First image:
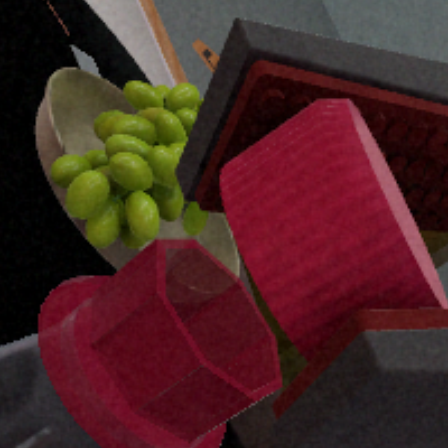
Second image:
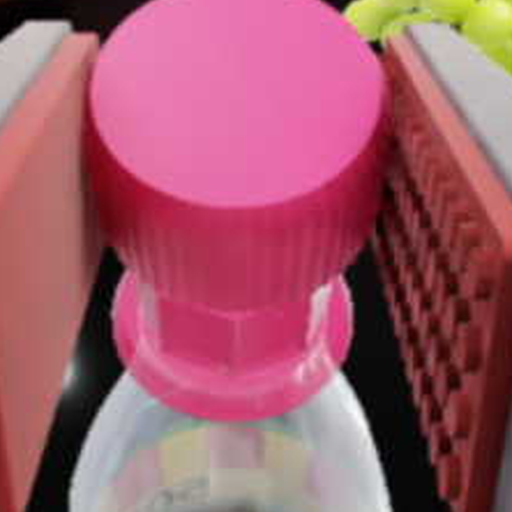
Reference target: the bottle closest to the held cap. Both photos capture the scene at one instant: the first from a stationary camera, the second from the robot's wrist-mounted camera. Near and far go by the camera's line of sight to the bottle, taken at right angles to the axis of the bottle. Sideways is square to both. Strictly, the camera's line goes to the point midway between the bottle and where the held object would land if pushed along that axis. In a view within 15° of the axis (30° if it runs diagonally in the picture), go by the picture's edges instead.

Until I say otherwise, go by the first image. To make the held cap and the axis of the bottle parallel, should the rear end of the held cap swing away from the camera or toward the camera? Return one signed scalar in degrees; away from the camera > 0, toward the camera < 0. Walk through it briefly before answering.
If it were straight, the held cap would be seen about 71° from end-on
It's seen about 76° from end-on
Its rear end leans 76 - 71 = 5° away from the camera, so its leading end points toward the camera
Answer: -5

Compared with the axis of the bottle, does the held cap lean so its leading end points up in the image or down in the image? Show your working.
Leading end at x=292, y=278
10 mm back along its center line: x=359, y=238
If it were straight, that would be at x=355, y=233
The difference has a component of 6.4 px down in the image
At about 8.49 px/mm, that's 6.4 / 8.49 = 0.8 mm
Its rear end leans asin(0.8 / 10) = 5° that way, so its leading end points up in the image
Answer: Up

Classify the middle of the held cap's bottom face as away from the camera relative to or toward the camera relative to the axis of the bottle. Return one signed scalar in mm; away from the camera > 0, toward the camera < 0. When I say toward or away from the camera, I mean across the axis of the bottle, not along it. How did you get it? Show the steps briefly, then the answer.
The first image: leading end at x=292, y=278, bottle at x=224, y=317
The second image: leading end at x=237, y=189, bottle at x=233, y=233
Let g be the gap along the axis, d the offset away from the first image's camera, and s the offset downward in the first image
s ≈ 1.0 mm
In the first image it looks 10.1 mm out along the axis: 0.9 g + 0.43 d = 10.1
In the second image it looks 4.7 mm out along the axis: 0.64 g - 0.65 d - 0.41 s = 4.7
Solving: g = 10.2 mm, d = 2.2 mm
Answer: +2.2

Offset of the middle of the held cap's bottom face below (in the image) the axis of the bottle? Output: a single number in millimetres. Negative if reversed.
+1.0
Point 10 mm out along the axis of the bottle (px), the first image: x=281, y=276
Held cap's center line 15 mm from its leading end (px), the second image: x=235, y=93
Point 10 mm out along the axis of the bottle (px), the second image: x=234, y=174
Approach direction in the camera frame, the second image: [-0.02, 0.51, 0.86]
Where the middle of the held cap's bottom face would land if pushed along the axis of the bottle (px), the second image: x=236, y=249
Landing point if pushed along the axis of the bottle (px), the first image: x=234, y=320

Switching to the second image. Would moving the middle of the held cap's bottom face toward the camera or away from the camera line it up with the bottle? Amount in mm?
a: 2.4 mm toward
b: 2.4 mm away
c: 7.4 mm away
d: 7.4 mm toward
b

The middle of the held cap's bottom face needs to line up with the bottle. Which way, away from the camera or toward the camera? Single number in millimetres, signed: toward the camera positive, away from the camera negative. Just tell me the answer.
-2.4

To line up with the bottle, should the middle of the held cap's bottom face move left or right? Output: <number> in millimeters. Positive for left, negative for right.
+0.3

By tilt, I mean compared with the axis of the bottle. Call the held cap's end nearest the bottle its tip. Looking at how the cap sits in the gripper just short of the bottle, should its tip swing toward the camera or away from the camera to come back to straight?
Its tip should swing 6° toward the camera.

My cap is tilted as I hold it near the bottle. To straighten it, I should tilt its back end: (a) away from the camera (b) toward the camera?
a
